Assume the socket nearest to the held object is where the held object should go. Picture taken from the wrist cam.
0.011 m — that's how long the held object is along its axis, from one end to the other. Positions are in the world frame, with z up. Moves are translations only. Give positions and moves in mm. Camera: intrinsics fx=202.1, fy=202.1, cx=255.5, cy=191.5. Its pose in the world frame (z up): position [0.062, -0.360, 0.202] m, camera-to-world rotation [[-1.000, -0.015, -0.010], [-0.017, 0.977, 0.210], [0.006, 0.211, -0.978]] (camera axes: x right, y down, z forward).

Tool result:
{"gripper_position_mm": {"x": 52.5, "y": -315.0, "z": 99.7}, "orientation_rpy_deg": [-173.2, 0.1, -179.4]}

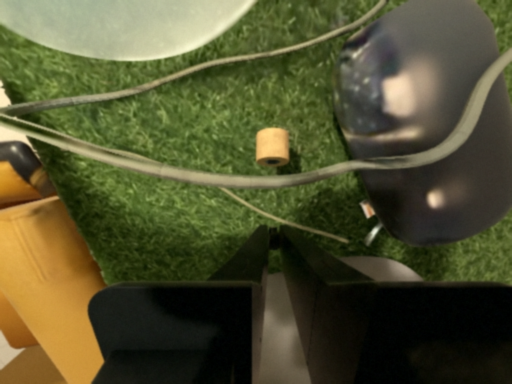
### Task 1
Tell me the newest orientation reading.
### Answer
[-173.2, 0.1, -179.4]
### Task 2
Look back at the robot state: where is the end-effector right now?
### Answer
{"x": 52.5, "y": -315.0, "z": 99.7}
